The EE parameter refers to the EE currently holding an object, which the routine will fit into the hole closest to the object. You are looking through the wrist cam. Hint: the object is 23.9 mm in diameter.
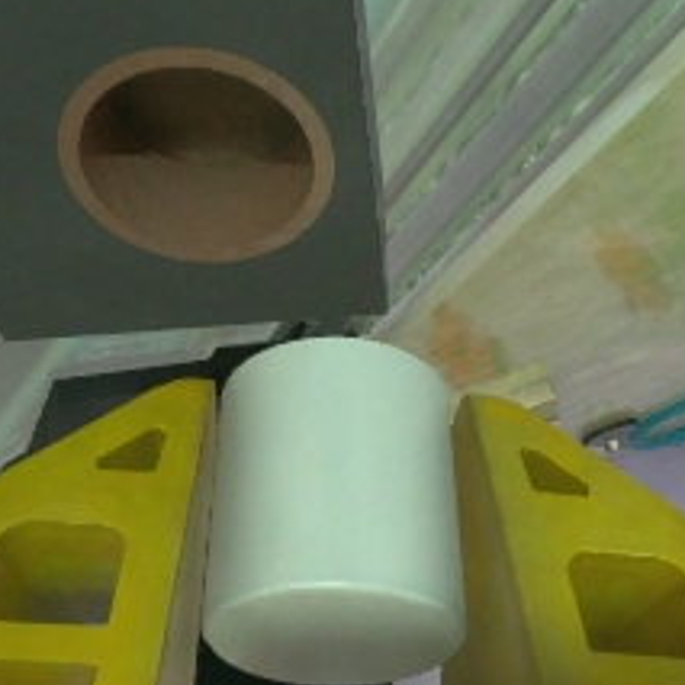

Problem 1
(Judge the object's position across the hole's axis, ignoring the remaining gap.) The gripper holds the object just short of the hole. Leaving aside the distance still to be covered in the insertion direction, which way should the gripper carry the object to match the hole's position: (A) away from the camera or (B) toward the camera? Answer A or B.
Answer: B

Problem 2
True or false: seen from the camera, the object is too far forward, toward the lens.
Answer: False

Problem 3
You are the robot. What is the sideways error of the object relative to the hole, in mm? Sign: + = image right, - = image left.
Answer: +17.3 mm

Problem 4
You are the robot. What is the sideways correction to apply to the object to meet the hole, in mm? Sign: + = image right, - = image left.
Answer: -17.3 mm
